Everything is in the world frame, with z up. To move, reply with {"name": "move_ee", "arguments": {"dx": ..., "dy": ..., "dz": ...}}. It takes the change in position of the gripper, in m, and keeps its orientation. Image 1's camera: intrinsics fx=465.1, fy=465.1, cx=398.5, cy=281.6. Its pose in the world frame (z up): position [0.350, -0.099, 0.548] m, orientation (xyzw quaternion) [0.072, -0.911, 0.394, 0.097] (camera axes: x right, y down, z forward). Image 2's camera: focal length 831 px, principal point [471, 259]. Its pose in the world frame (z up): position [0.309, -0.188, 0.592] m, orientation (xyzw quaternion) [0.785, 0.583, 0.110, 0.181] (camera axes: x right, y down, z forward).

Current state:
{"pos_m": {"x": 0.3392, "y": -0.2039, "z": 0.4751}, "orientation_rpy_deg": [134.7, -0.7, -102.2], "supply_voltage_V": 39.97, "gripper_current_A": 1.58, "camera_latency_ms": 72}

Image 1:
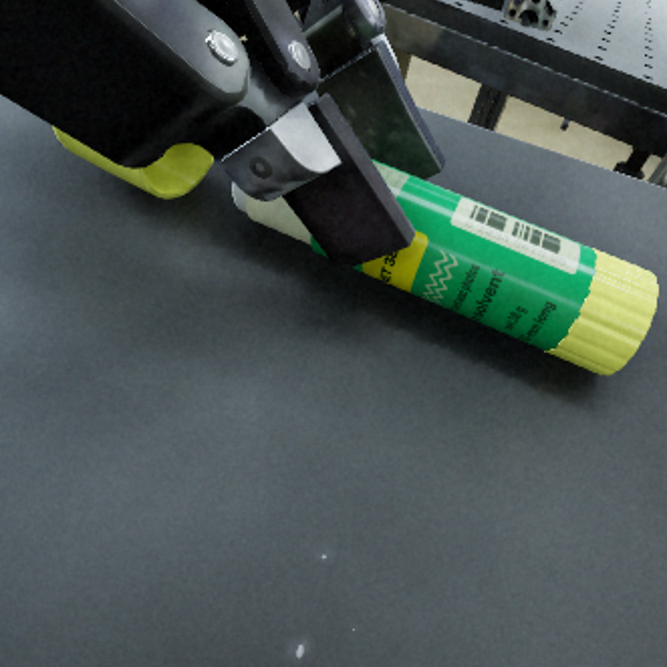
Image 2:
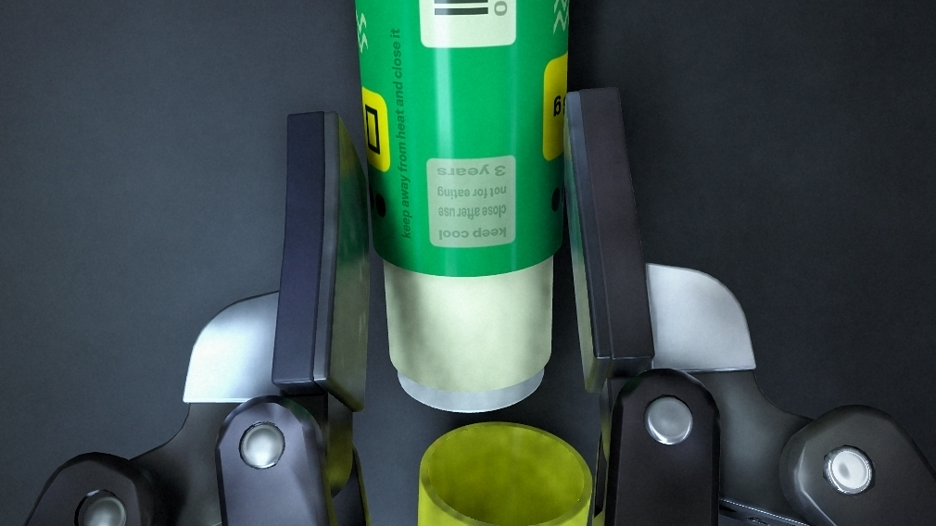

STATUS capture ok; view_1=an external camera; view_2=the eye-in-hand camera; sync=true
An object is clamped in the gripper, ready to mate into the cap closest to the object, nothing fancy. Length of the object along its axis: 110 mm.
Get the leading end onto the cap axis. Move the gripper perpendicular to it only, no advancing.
{"name": "move_ee", "arguments": {"dx": 0.0026, "dy": 0.0069, "dz": 0.0016}}
